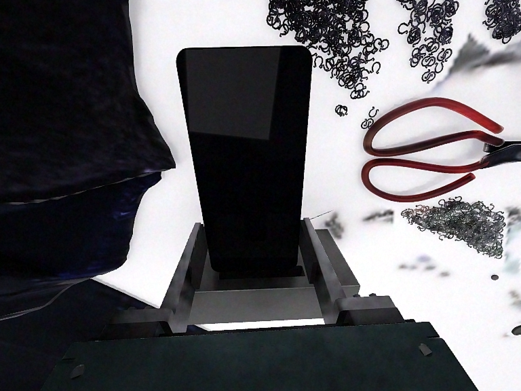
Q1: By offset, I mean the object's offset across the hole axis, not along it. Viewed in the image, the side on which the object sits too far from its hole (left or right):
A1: Left
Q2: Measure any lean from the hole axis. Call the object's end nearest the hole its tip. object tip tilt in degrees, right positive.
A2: 2
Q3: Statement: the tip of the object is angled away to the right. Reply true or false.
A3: true
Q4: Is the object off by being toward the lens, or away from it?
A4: Away from the lens, 5.5 mm.
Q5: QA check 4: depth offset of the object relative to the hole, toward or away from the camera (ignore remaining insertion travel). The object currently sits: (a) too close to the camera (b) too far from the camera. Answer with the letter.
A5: b
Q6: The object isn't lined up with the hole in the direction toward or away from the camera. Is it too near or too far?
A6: Too far
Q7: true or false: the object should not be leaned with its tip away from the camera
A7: true
